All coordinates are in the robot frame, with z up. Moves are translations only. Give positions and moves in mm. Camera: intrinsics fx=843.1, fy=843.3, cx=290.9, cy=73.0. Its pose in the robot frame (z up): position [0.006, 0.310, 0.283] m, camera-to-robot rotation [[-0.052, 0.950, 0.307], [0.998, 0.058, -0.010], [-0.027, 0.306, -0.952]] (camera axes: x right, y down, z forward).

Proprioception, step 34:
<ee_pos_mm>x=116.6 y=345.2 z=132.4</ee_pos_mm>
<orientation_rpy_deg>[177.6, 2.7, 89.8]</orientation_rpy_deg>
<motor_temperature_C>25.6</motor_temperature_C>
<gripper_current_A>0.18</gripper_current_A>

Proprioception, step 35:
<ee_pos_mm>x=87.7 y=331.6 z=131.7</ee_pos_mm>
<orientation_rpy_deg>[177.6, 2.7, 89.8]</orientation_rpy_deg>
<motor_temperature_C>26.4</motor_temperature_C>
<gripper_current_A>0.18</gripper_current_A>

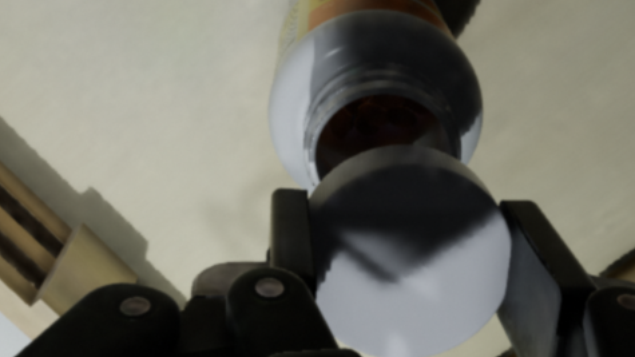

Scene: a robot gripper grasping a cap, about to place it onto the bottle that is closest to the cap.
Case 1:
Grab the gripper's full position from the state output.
x=87.7 y=331.6 z=131.7
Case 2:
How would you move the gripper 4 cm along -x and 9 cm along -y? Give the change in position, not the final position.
x=-40.0 y=-90.0 z=0.0
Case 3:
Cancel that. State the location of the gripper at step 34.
x=116.6 y=345.2 z=132.4
